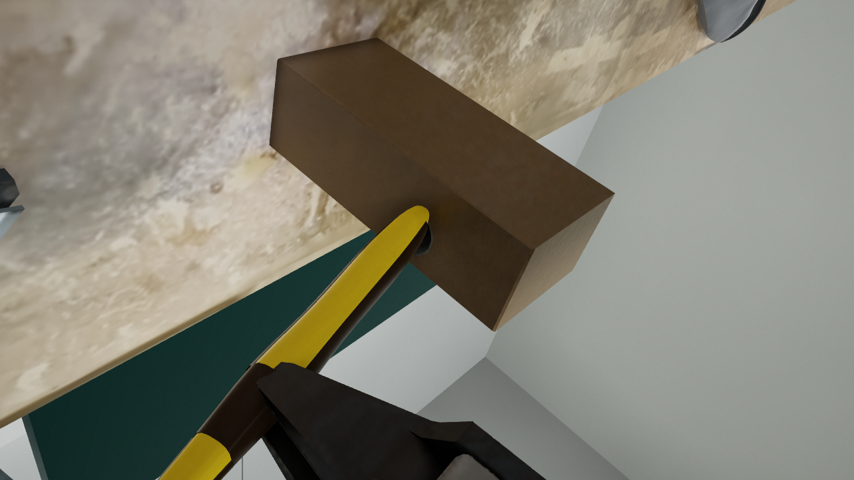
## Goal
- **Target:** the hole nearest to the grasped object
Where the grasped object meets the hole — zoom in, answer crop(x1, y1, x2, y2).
crop(280, 110, 500, 330)
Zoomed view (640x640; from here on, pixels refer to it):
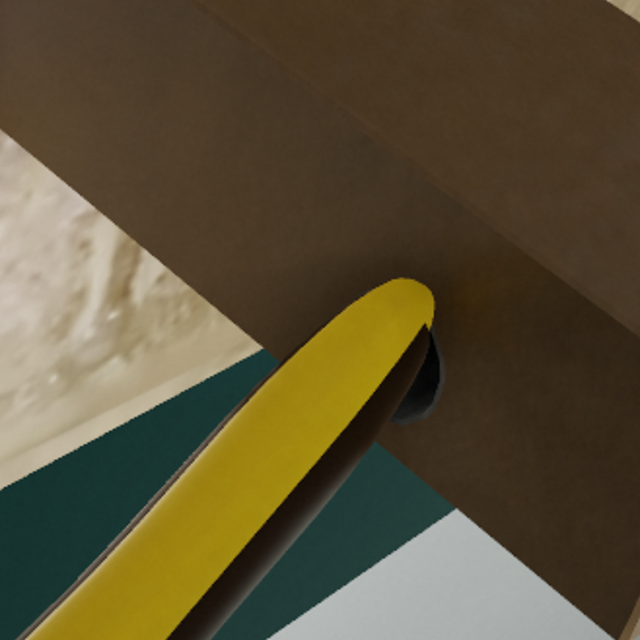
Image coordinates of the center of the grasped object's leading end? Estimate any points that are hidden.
[416, 301]
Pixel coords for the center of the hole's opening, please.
[392, 356]
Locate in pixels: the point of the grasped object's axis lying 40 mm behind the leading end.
[180, 568]
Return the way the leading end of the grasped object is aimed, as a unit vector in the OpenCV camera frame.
[0.42, -0.51, 0.75]
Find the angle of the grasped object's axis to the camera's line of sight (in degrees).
39°
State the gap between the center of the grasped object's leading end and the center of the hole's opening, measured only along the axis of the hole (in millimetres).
2.1 mm
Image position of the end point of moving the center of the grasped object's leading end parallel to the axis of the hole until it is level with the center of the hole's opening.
[432, 293]
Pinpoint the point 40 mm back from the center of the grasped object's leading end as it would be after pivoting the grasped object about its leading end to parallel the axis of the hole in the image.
[57, 485]
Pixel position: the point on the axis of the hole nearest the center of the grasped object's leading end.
[376, 365]
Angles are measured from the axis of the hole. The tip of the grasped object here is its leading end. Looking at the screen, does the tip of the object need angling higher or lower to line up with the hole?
Lower
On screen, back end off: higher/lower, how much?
Lower, 14°
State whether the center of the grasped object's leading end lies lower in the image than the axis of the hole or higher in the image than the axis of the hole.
higher
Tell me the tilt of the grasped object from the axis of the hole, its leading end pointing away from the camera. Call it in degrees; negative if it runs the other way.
10
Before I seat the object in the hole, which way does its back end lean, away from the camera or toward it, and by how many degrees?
Toward the camera, by 10 degrees.
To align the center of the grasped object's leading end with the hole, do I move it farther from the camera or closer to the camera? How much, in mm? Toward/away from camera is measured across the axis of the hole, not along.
farther, 8.8 mm
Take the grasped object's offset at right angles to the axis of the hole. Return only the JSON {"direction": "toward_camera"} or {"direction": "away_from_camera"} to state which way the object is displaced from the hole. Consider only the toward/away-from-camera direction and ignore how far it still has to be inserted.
{"direction": "toward_camera"}
